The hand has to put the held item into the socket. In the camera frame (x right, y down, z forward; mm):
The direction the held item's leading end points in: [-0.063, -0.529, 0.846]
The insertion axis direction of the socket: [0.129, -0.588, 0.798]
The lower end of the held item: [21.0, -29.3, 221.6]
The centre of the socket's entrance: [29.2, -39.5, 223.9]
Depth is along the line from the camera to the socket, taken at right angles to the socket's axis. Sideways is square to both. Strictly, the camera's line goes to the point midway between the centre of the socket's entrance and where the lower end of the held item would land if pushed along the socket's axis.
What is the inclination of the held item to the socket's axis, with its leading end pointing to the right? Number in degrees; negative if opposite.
-11
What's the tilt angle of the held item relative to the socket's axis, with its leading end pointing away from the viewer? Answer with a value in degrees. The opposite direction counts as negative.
5
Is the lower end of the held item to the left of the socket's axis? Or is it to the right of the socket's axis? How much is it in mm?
left, 7 mm
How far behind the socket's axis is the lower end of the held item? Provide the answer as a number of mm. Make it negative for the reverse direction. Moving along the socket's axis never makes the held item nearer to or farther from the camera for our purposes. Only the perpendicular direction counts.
7
